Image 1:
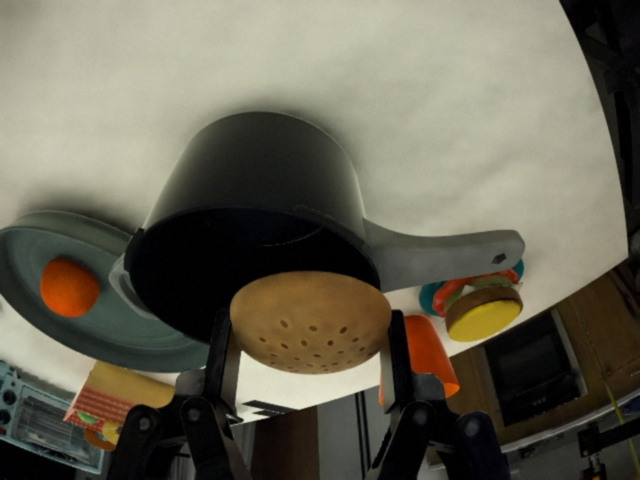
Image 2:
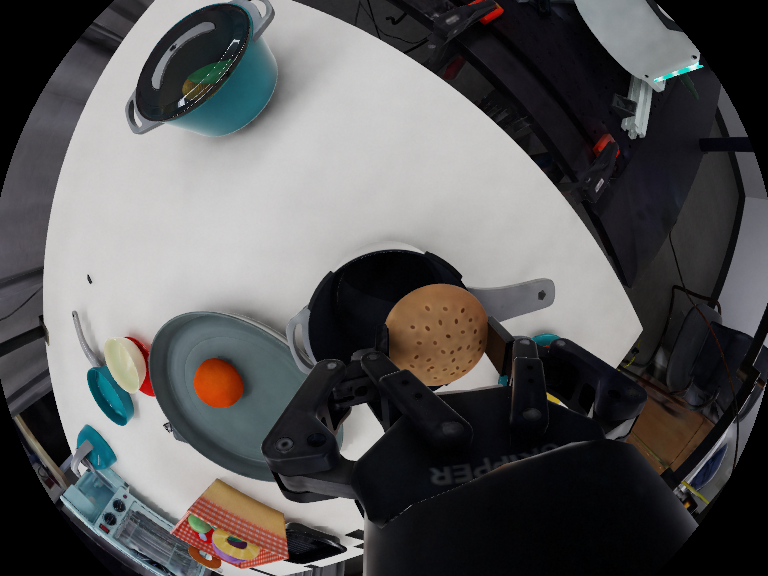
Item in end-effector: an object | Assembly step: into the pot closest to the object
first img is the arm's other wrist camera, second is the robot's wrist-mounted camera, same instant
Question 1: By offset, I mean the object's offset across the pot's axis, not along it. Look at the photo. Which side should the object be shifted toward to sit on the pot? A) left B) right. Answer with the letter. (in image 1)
A
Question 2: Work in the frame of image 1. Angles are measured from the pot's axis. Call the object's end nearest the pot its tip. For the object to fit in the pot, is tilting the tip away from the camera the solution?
Yes
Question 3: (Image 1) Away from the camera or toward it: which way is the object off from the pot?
toward
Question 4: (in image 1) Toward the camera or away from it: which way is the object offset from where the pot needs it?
Toward
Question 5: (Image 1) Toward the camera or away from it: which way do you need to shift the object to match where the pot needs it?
Away
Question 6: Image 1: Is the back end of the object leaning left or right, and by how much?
Left, 3°
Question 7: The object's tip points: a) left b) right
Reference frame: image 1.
b
